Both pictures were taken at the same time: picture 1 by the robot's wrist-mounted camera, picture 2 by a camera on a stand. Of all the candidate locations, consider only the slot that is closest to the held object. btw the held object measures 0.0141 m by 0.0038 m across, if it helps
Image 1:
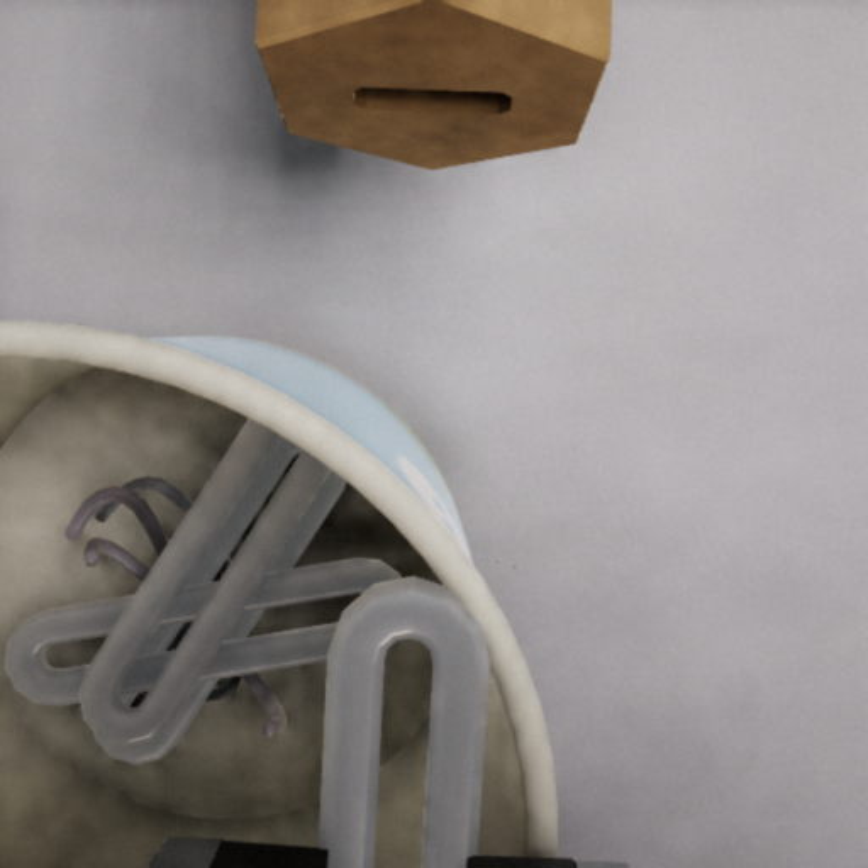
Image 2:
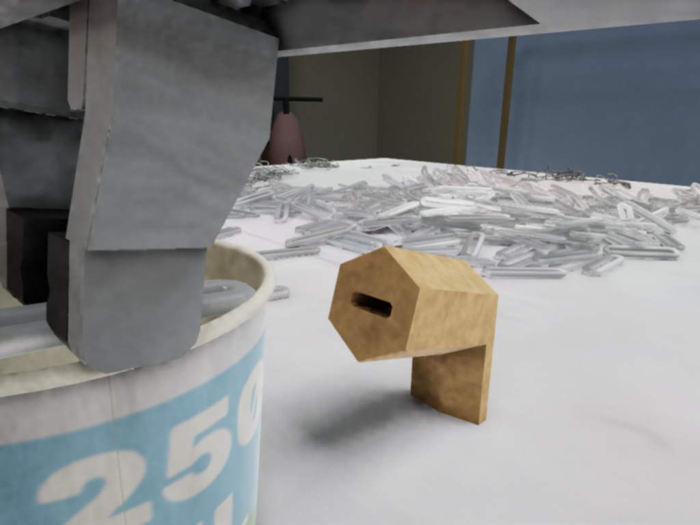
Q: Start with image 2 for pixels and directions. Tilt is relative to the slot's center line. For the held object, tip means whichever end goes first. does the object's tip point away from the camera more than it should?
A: no
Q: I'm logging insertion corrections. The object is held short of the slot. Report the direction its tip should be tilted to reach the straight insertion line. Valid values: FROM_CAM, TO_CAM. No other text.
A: FROM_CAM
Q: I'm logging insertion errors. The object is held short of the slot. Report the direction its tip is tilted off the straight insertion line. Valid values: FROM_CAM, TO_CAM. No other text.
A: TO_CAM
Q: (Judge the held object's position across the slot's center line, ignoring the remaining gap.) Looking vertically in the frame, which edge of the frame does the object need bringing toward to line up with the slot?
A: The bottom edge
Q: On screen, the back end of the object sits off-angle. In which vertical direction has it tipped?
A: Down
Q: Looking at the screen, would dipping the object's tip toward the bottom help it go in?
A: Yes
